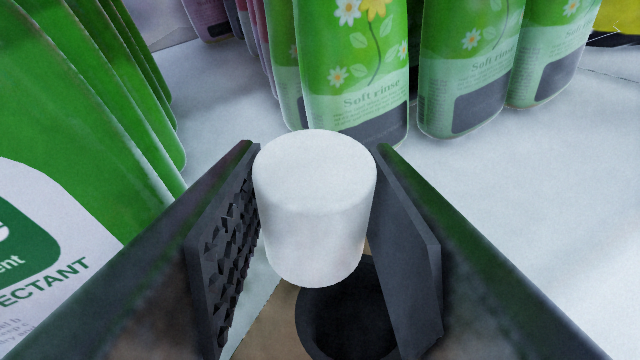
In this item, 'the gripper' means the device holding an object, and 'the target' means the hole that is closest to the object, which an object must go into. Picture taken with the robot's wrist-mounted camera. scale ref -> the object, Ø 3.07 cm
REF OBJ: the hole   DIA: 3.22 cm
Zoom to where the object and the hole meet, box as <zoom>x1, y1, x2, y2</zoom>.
<zoom>200, 40, 520, 360</zoom>
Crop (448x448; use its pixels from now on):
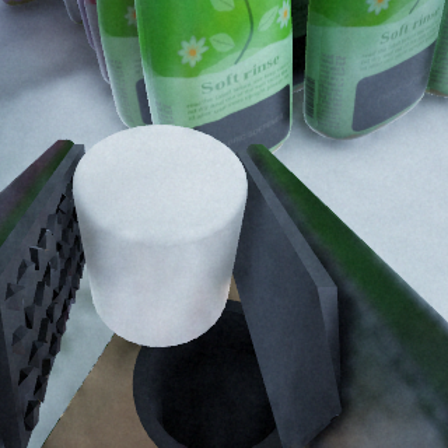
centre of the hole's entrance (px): (216, 373)
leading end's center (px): (160, 284)
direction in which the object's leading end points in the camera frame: [-0.01, 0.72, 0.70]
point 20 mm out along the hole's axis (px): (206, 328)
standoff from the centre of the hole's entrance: 16 mm
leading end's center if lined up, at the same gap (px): (209, 338)
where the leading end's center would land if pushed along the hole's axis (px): (171, 320)
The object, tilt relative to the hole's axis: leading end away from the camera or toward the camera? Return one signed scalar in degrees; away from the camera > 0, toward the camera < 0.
3.6
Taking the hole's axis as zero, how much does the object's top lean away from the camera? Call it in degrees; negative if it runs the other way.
-3.6
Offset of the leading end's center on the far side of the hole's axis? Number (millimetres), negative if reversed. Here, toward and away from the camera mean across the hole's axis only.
16
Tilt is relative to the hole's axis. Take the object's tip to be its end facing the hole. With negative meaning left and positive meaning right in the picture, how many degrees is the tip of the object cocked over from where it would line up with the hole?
-10.1°
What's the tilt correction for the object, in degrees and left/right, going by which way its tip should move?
10.1° right
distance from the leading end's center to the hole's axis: 17 mm
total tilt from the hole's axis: 10.7°
